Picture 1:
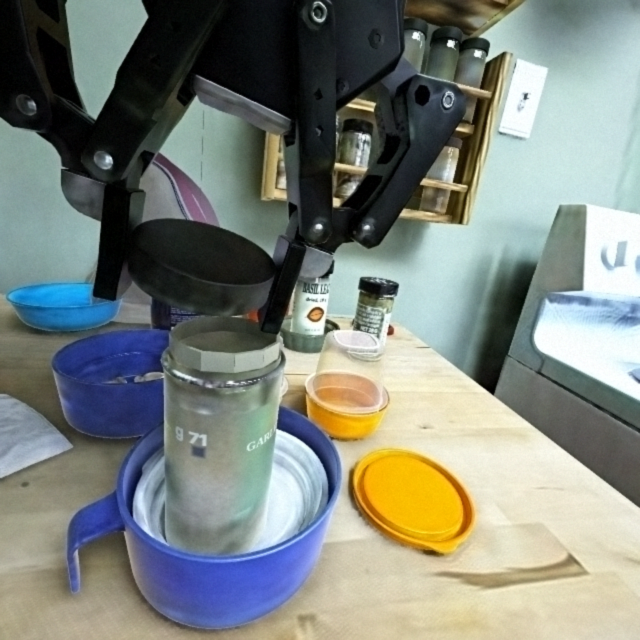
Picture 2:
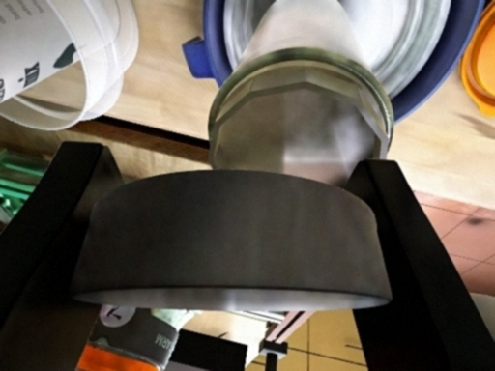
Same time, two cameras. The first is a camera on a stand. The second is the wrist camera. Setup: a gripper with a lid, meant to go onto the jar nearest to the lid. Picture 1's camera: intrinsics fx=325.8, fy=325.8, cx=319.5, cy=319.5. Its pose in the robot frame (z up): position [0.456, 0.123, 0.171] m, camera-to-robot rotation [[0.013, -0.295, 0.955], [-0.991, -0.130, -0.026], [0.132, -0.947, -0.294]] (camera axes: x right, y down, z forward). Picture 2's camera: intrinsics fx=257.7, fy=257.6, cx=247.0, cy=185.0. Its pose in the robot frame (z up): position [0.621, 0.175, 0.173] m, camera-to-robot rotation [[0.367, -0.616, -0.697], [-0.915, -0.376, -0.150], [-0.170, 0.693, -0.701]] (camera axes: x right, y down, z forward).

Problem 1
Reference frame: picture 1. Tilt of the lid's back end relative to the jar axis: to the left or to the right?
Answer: Right
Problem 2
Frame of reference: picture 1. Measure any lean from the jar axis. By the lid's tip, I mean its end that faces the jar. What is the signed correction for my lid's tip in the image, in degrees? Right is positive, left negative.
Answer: 10°
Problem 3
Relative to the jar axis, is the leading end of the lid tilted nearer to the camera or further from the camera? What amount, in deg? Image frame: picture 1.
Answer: Further, 17°
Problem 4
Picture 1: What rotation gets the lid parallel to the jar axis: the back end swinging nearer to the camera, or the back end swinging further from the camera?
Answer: Further
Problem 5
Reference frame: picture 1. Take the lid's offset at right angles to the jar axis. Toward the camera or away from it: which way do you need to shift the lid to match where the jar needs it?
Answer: Away
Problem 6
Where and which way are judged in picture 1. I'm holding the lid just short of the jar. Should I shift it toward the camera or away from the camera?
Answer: I should shift it away from the camera.
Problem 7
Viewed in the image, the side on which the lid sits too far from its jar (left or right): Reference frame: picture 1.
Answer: Left
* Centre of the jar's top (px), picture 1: [228, 332]
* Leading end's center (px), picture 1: [203, 277]
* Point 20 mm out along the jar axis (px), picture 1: [230, 284]
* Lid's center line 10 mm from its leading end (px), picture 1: [209, 254]
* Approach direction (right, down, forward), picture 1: [-0.13, 0.95, 0.29]
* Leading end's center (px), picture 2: [235, 235]
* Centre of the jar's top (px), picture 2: [292, 168]
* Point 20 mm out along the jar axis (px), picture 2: [287, 233]
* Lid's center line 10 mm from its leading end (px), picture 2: [234, 290]
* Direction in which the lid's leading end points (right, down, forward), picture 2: [0.01, -0.88, 0.47]
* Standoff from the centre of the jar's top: 2.22 cm
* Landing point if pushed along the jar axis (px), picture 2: [253, 164]
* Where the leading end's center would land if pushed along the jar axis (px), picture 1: [202, 332]
